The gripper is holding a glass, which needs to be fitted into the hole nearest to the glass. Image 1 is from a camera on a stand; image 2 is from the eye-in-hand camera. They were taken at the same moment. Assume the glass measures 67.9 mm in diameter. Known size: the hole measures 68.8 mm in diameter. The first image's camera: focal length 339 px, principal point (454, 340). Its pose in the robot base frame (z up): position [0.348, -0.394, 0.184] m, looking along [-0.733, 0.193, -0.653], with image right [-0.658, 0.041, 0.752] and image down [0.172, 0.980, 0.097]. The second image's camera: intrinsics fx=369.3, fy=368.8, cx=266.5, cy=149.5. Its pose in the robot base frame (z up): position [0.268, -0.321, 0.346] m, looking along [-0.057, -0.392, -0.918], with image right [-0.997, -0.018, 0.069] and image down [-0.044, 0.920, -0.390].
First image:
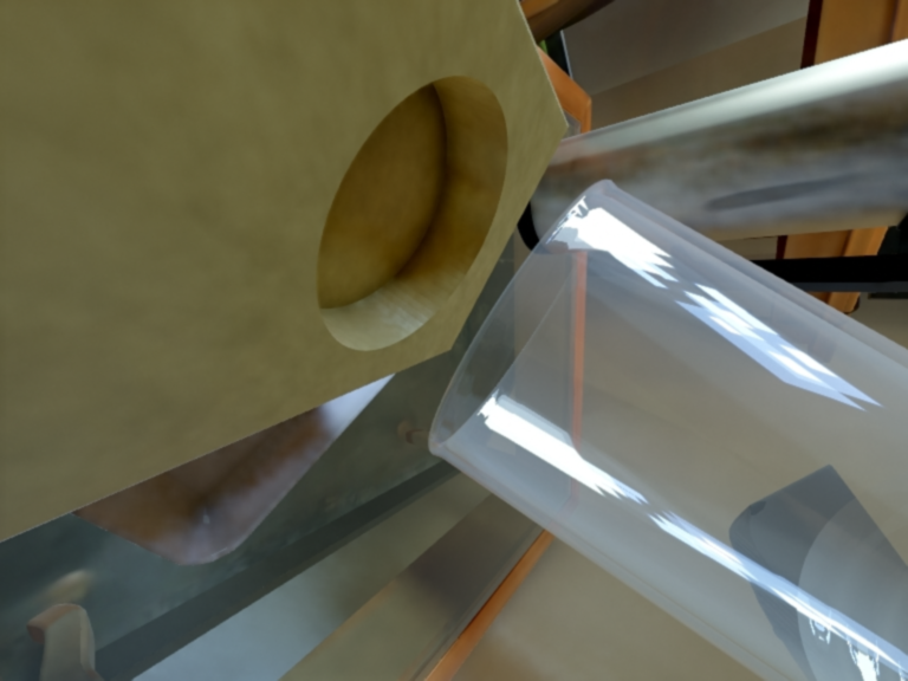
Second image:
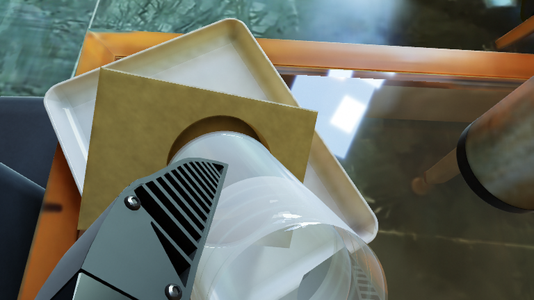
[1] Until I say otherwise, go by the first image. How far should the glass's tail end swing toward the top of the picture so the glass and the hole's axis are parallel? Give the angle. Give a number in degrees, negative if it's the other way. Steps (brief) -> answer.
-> Leading end at (519, 327)
50 mm back along its center line: (741, 466)
If it were straight, that would be at (740, 470)
The difference has a component of 3.2 px toward the top of the picture
At about 5.37 px/mm, that's 3.2 / 5.37 = 0.6 mm
Its tail end leans asin(0.6 / 50) = 1° that way, so its leading end points toward the bottom of the picture
=> -1
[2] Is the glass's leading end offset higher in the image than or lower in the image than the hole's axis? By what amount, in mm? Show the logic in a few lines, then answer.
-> Leading end at (519, 327), hole at (430, 239)
Gap along the axis ≈ 31.8 mm
Pushed straight in, it lands at (416, 261)
Its miss has a component of 25.9 px toward the bottom of the picture
Scale that way ≈ 3.92 px/mm
Offset = 25.9 / 3.92 = 6.6 mm
=> 6.6 mm lower
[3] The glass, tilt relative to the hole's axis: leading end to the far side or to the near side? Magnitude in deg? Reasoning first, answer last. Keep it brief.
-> If it were straight, the glass would be seen about 81° from end-on
It's seen about 82° from end-on
Its tail end leans 82 - 81 = 1° to the far side, so its leading end points to the near side
=> 1 deg to the near side
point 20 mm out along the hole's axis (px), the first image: (493, 278)
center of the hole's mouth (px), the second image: (221, 168)
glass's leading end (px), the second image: (223, 190)
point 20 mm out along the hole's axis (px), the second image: (225, 175)
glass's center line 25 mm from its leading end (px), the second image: (231, 203)
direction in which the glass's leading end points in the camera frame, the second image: [-0.27, -0.15, 0.95]
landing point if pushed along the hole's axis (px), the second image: (216, 177)
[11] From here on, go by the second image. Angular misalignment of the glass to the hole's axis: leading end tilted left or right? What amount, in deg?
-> 1 deg left
